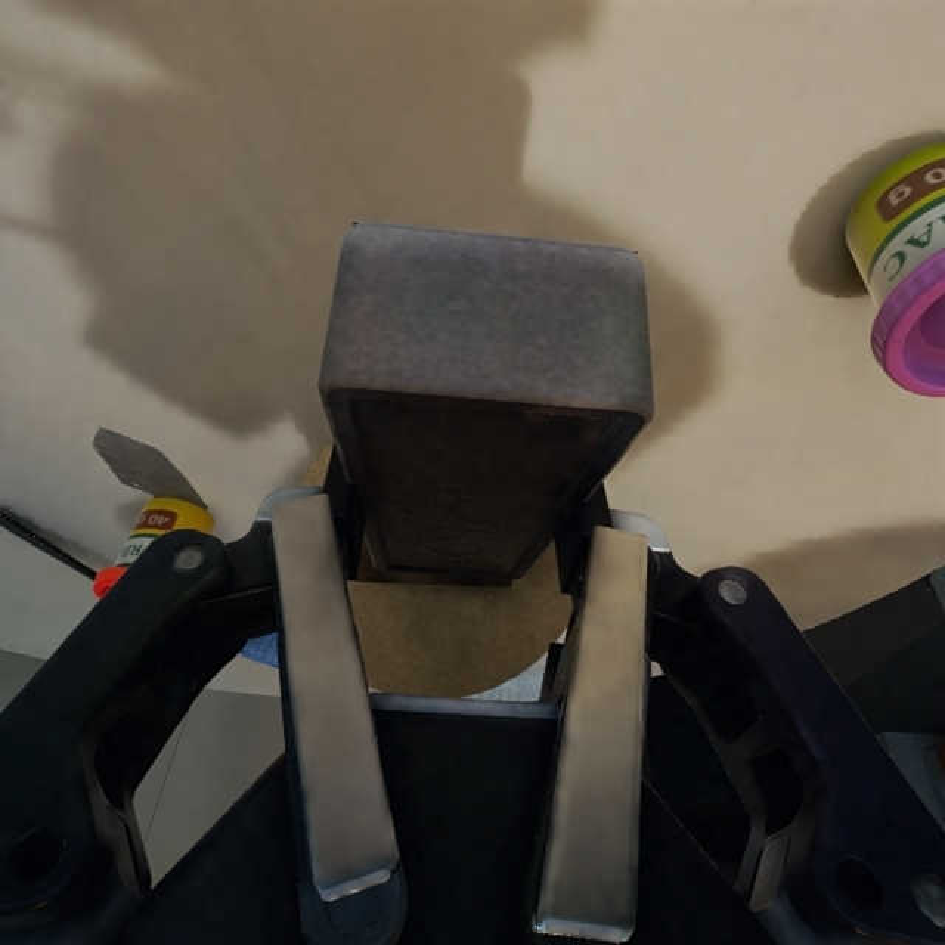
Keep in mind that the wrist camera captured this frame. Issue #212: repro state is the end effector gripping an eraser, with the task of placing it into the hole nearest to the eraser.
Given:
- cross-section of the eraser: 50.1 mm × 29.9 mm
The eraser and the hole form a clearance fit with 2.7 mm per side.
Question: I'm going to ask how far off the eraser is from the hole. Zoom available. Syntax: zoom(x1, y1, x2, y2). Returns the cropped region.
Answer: zoom(200, 210, 770, 780)
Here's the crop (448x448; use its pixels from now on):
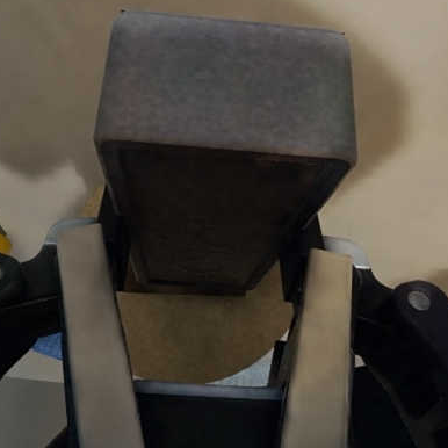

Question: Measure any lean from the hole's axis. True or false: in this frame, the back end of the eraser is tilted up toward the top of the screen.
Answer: True

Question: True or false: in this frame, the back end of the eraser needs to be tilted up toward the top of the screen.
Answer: False

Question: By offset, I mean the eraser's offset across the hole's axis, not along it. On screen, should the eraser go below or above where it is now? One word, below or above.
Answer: above

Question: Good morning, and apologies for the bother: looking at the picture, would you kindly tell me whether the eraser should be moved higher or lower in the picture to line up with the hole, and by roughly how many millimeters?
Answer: Higher, by 1 mm

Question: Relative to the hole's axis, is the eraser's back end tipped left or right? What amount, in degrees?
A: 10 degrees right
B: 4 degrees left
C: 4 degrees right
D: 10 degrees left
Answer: A

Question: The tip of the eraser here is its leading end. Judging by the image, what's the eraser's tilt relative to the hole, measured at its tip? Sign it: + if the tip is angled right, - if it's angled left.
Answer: -10°

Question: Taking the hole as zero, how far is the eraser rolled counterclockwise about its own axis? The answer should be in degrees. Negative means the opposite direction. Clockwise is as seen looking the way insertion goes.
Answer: 0

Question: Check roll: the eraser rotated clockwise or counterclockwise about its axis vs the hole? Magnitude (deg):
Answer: 0 degrees

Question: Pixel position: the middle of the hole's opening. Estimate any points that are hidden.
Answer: (185, 254)

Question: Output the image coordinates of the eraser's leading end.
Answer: (198, 254)

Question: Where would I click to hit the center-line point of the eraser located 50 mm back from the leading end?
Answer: (205, 214)

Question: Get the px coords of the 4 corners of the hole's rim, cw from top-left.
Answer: (128, 216), (248, 218), (246, 296), (120, 292)

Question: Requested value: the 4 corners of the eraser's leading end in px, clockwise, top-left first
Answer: (147, 218), (251, 226), (250, 292), (140, 284)

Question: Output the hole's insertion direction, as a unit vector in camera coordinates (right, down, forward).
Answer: [0.09, 0.30, 0.95]

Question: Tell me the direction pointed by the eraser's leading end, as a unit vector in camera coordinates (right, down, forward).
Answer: [-0.09, 0.36, 0.93]

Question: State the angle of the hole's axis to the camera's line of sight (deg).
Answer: 15 degrees

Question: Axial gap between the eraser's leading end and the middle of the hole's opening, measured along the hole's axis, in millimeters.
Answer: Unclear from nearly end-on: about 0 to 23 mm. A look from the side would help.

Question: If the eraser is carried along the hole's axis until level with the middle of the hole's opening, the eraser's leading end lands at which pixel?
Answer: (199, 257)
